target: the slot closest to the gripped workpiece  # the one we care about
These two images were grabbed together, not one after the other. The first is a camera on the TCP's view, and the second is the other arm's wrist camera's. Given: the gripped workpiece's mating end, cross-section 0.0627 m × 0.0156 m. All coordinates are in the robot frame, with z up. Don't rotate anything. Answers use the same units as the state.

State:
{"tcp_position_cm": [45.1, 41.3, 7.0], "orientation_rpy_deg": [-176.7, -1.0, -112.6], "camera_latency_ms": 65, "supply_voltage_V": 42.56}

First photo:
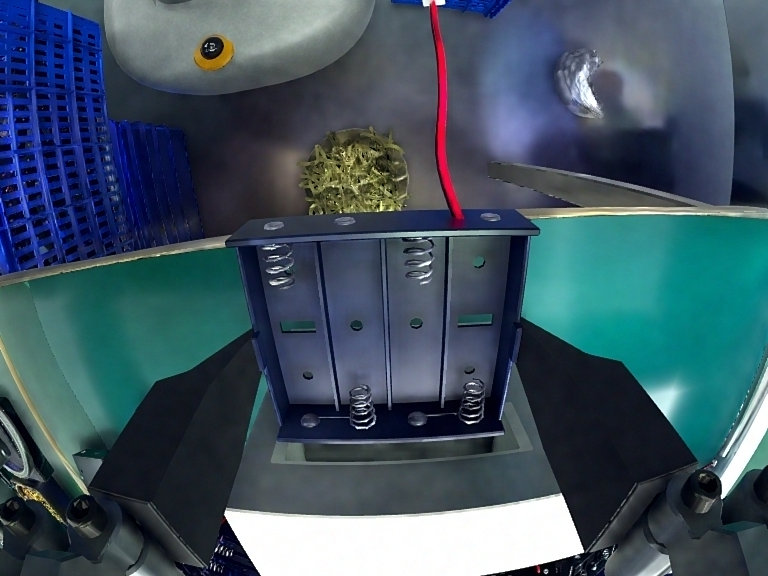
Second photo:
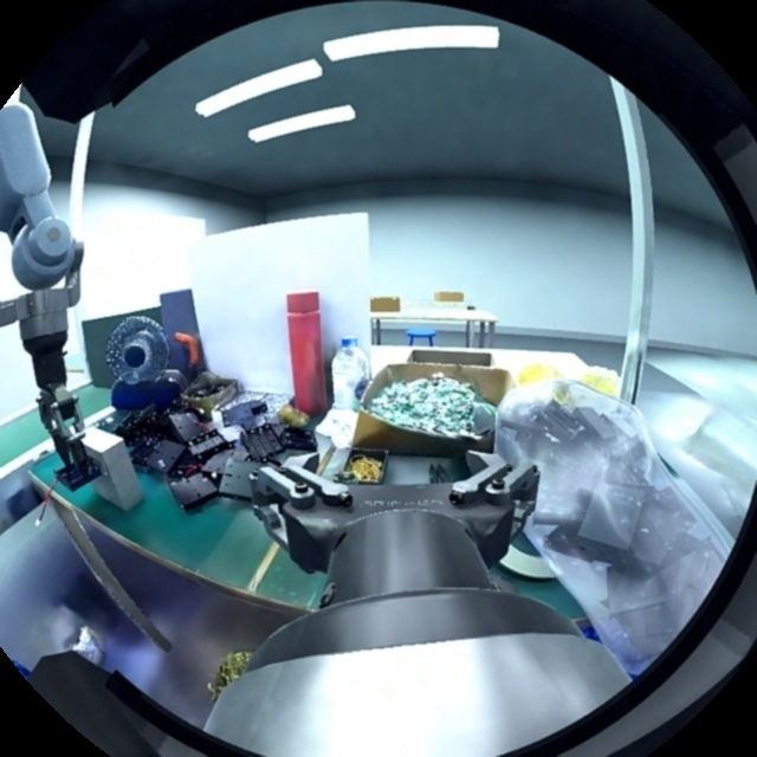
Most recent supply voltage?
42.56 V
